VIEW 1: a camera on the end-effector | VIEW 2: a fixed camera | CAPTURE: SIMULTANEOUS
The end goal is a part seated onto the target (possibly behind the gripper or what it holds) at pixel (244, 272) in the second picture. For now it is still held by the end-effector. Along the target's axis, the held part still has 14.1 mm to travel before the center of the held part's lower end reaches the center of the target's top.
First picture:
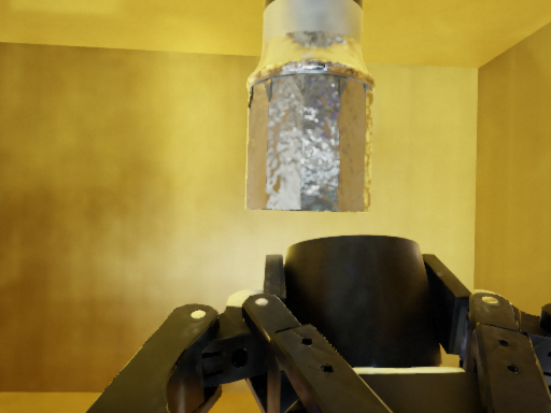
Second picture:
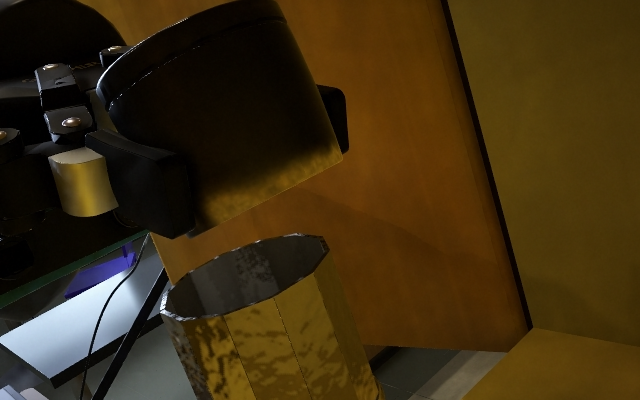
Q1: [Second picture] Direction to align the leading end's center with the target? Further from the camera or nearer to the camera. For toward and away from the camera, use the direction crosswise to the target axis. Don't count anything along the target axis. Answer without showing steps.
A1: nearer

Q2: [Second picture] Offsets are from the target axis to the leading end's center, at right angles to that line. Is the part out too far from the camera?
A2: Yes

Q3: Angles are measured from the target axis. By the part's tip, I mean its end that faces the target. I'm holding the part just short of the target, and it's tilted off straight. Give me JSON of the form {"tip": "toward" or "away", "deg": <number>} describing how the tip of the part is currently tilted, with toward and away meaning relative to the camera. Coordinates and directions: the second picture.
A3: {"tip": "toward", "deg": 14}

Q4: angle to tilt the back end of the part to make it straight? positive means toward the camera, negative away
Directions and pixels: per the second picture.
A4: +14°

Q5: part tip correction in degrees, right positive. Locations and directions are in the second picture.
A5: -6

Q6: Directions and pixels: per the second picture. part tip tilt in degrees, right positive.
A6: 6

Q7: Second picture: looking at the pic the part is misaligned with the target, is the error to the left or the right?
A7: to the right
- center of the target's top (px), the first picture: (305, 210)
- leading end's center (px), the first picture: (350, 247)
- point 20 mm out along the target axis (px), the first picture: (304, 260)
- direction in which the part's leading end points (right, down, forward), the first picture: [-0.01, -0.96, 0.28]
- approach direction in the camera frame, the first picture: [0.03, -1.00, 0.02]
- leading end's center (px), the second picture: (267, 200)
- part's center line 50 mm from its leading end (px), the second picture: (189, 47)
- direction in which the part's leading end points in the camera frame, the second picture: [0.45, 0.89, 0.04]
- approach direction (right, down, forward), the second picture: [0.31, 0.91, 0.27]
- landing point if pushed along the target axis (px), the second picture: (283, 243)
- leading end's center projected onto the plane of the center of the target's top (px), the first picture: (351, 212)

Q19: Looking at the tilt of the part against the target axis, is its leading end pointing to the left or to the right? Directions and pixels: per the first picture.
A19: left

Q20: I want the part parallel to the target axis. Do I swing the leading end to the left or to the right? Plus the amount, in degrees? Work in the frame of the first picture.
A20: right, 4°
